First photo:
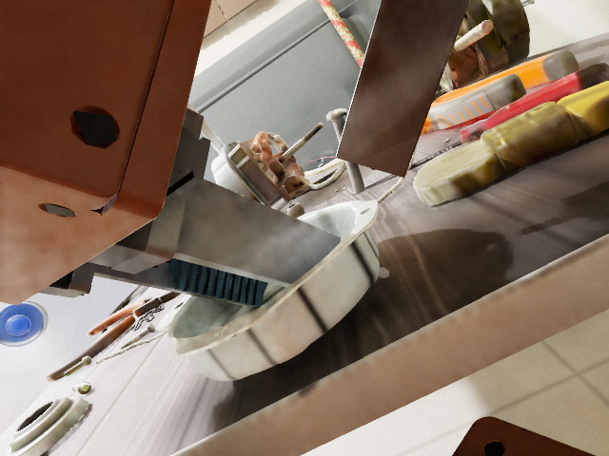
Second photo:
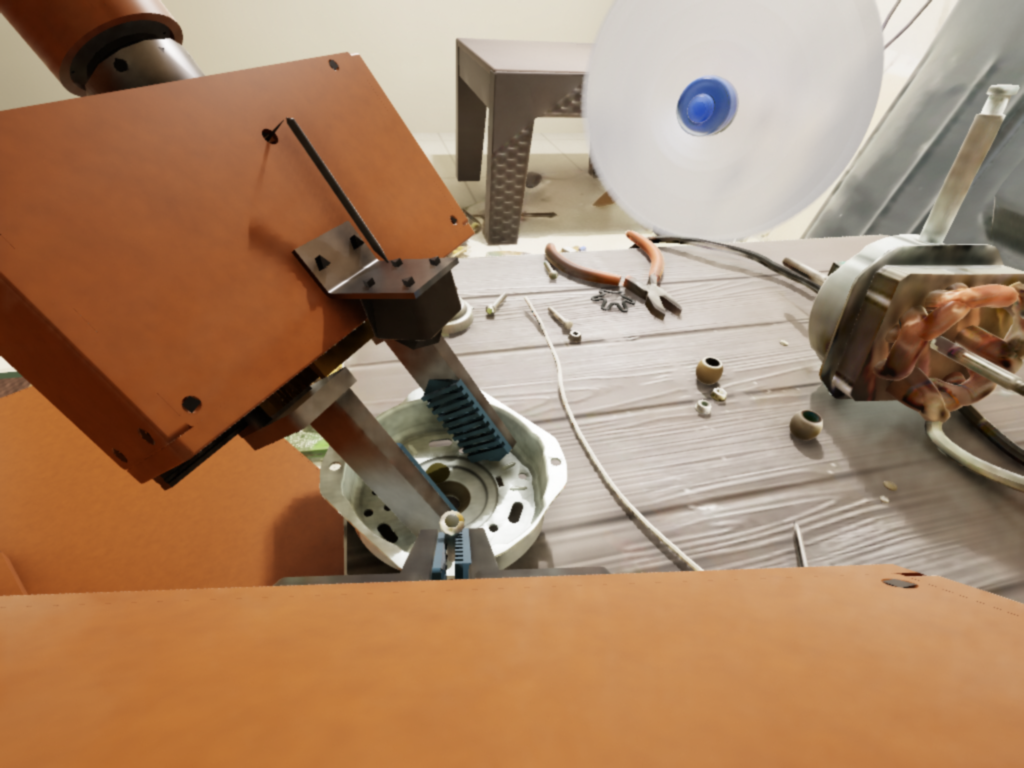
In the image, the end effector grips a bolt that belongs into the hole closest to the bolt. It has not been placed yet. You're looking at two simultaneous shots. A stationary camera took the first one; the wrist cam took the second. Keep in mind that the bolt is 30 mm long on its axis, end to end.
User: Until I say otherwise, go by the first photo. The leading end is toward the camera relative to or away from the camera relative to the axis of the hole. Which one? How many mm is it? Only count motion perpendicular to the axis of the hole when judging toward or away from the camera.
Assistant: 2 mm away
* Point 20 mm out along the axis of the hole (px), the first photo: (338, 163)
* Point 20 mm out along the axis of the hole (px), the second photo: (444, 530)
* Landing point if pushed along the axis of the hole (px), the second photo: (453, 567)
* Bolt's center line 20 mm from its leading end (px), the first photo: (344, 138)
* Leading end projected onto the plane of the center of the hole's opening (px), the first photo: (369, 207)
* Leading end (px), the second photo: (452, 556)
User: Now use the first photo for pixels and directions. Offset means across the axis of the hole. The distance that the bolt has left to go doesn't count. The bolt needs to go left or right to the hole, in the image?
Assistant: Left
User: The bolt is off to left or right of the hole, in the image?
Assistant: Right
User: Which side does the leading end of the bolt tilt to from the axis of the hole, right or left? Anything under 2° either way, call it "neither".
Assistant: Left
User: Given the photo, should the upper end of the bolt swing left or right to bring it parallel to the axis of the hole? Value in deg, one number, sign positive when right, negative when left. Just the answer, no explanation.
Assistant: -12
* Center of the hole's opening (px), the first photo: (365, 211)
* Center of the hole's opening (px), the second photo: (445, 563)
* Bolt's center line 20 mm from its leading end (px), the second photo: (452, 534)
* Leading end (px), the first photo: (360, 191)
